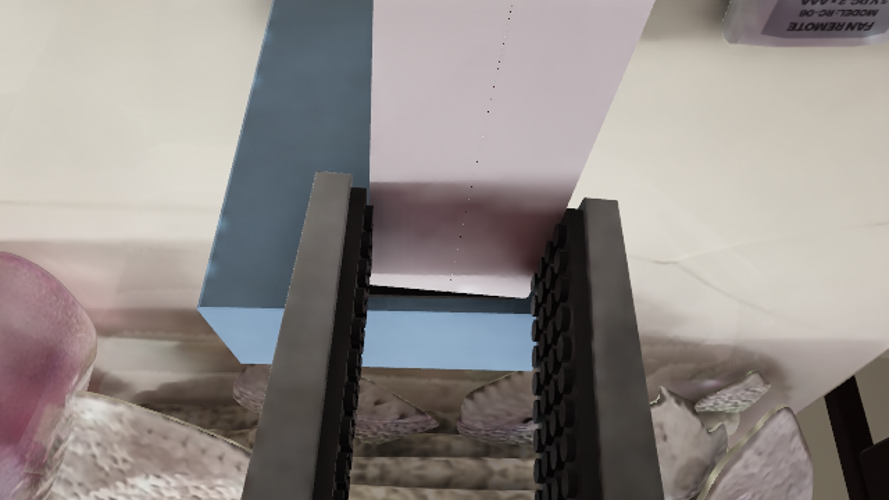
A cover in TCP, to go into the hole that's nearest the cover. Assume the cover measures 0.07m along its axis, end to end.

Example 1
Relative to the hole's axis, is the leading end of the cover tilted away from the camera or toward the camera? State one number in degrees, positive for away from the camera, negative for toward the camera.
-3
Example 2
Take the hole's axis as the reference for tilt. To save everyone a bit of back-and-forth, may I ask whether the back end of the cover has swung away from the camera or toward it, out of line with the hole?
Away
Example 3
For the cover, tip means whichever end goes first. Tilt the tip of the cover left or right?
Right
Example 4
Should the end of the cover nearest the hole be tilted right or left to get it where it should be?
right
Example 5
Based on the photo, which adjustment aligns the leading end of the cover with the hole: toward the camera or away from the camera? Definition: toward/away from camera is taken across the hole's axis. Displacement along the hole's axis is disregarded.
Away
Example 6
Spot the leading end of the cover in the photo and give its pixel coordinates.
(448, 286)
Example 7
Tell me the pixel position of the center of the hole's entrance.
(419, 279)
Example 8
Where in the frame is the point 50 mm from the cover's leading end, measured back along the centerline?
(502, 27)
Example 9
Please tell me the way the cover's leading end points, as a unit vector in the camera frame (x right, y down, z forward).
[-0.10, 0.56, 0.82]
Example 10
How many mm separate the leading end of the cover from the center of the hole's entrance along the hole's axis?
7.9 mm
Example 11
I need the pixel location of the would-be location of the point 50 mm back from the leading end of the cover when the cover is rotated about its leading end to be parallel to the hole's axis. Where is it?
(426, 49)
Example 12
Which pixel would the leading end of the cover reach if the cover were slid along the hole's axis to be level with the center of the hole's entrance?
(449, 307)
